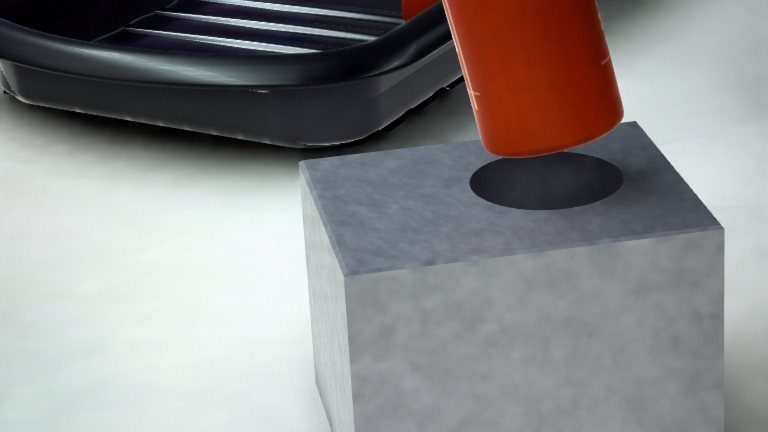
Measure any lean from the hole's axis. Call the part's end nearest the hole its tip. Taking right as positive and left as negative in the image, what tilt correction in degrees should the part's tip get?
-13°
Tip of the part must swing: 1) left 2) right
1
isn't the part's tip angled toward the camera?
yes
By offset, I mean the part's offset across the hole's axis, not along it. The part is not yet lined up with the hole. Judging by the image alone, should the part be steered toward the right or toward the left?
Toward the left
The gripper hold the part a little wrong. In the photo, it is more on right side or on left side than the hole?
Right side
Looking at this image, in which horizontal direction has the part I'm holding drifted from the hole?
To the right.
